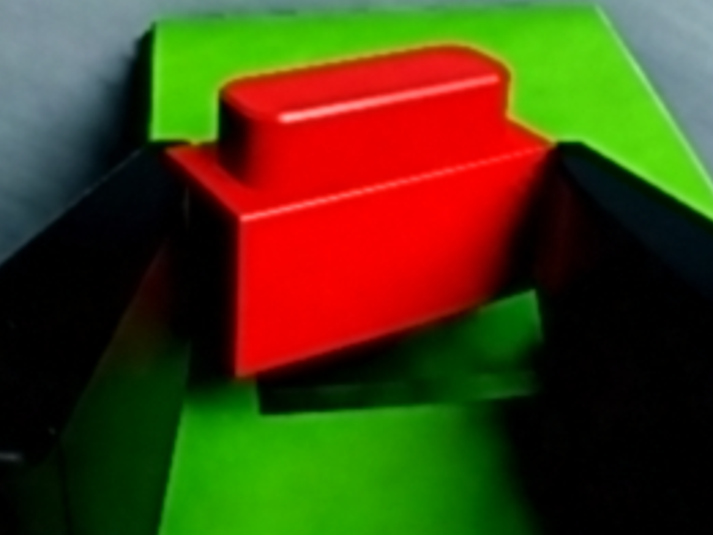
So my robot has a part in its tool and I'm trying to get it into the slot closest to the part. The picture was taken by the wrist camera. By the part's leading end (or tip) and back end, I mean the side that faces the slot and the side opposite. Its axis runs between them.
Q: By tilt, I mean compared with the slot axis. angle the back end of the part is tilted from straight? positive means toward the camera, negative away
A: -10°
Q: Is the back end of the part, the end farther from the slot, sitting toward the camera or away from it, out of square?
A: Away from it
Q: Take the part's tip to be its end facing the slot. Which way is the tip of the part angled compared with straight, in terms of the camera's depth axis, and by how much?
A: Toward the camera, 10°
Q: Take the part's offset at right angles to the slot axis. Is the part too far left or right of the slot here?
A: left
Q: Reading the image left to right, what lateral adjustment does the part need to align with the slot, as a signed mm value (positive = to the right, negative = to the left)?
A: +7.6 mm
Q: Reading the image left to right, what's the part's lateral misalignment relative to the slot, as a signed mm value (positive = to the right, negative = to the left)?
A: -7.6 mm
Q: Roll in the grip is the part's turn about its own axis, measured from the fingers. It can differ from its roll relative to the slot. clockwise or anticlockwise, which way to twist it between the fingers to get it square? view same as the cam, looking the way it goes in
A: clockwise
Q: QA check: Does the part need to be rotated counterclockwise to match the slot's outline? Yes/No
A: No
